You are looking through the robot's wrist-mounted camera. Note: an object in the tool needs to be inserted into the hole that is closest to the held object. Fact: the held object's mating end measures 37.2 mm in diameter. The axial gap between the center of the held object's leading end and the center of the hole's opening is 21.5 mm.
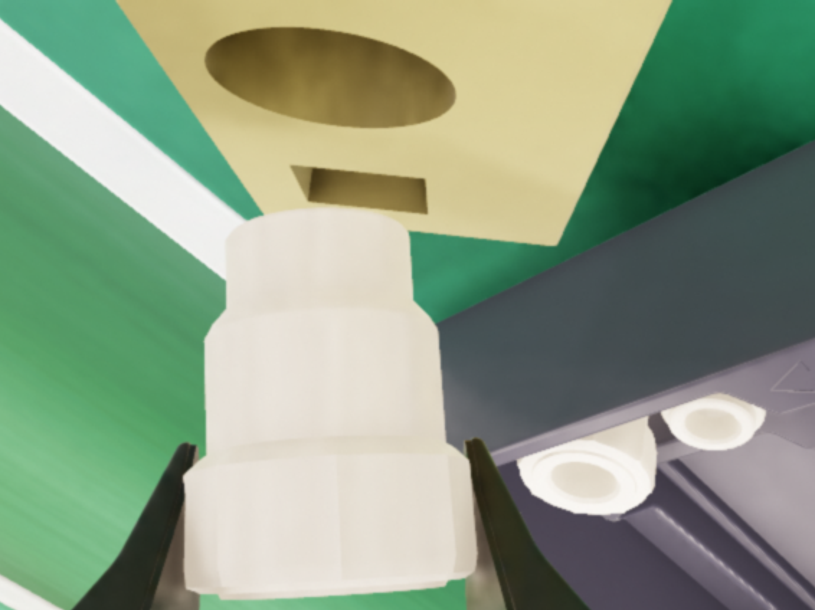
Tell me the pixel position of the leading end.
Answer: (317, 238)

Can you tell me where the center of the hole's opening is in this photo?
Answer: (330, 83)

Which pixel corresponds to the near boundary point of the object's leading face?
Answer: (320, 206)

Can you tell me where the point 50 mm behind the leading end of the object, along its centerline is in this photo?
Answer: (331, 548)

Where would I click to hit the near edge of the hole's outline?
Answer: (337, 31)

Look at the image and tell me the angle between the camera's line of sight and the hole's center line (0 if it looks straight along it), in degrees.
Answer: 69.1°

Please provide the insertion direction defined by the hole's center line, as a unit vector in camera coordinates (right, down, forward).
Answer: [0.12, -0.98, 0.12]

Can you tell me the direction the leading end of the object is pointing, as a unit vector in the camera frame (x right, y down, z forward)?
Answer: [-0.06, -0.98, 0.21]

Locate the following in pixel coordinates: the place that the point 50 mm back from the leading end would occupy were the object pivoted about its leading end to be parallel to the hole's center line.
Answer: (275, 545)

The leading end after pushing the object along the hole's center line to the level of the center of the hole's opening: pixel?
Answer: (334, 112)

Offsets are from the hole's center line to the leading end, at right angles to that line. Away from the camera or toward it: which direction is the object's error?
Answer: Away from the camera.

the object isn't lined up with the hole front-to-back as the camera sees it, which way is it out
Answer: back, away from the camera

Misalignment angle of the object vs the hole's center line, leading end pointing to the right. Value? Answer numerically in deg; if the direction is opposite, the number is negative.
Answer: -9.9

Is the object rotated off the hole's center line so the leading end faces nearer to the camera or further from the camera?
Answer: Further

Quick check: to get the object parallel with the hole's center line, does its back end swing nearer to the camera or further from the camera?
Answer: Further

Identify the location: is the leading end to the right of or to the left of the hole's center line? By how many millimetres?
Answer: Right, 1.2 mm

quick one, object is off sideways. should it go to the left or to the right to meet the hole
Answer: to the left
